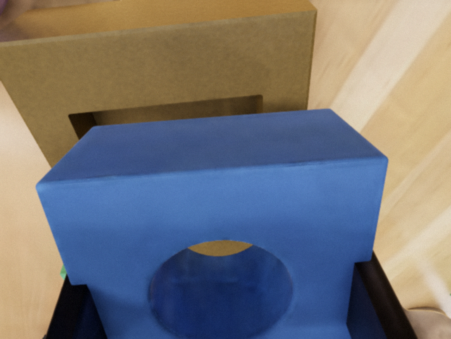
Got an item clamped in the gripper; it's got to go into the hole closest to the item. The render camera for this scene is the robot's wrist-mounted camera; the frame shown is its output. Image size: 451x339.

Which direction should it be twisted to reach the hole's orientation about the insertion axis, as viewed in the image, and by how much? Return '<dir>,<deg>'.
counterclockwise,2

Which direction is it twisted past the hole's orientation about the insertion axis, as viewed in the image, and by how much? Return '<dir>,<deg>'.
clockwise,2

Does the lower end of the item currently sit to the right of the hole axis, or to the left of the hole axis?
Right

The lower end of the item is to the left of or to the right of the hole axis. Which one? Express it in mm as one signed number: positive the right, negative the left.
15.9

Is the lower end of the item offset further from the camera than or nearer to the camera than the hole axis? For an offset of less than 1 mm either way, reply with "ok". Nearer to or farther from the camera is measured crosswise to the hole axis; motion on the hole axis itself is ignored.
Nearer

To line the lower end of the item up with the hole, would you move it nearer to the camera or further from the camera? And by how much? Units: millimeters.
Further, 11.4 mm

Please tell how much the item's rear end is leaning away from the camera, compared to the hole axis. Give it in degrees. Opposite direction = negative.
-14

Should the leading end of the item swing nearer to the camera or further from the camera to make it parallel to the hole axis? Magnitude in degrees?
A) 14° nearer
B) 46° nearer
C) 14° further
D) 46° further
A

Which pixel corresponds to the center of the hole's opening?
(181, 176)

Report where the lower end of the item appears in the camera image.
(220, 216)

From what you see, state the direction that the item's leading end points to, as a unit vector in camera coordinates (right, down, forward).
[-0.05, -0.45, 0.89]

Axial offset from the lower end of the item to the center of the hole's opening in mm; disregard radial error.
33.7 mm

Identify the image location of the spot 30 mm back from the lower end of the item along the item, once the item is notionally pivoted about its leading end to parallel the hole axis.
(225, 294)

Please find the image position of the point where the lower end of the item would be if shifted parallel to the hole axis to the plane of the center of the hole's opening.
(216, 157)

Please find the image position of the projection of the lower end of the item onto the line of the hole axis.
(177, 236)
